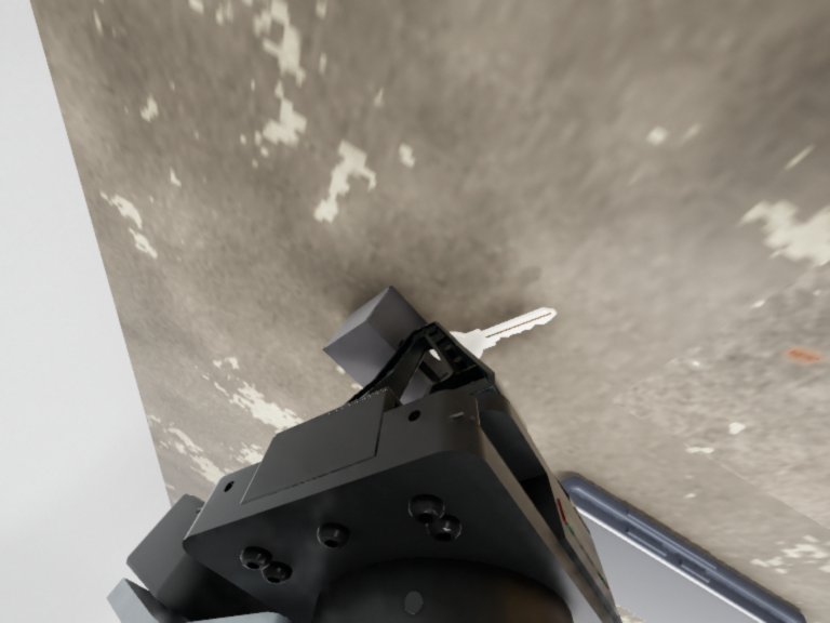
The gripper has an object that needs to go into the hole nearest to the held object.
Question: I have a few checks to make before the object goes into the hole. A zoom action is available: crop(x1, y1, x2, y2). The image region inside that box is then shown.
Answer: crop(310, 210, 570, 470)
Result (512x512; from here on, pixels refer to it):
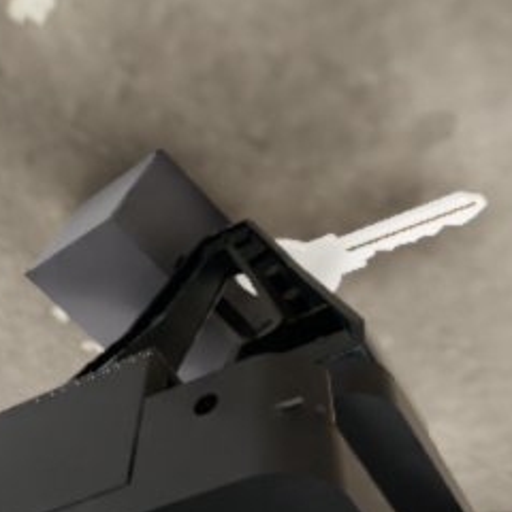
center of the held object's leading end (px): (247, 287)
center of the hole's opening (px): (216, 301)
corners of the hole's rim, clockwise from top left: (181, 253), (258, 332), (251, 348), (172, 268)
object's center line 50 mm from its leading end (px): (429, 218)
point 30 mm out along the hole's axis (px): (311, 256)
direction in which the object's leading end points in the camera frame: [-0.69, 0.36, 0.63]
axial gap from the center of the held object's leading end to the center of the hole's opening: 4.7 mm
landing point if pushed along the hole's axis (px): (233, 294)

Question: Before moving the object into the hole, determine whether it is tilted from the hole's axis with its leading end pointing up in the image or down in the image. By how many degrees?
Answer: up, 3°

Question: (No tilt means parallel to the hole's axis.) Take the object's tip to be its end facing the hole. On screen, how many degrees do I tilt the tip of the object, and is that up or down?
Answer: 3°, down

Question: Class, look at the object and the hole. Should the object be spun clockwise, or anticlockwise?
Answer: clockwise

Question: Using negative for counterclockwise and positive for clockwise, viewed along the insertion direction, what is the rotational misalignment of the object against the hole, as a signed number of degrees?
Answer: -17°

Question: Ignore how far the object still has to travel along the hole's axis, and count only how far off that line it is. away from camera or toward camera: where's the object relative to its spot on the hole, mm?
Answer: away from camera, 7.0 mm

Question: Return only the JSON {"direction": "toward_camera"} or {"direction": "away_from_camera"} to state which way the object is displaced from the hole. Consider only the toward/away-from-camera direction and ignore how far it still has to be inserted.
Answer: {"direction": "away_from_camera"}

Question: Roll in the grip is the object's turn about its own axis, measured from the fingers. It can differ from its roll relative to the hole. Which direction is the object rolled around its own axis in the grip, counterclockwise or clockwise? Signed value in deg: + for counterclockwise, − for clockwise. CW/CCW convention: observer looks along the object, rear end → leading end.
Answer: 15
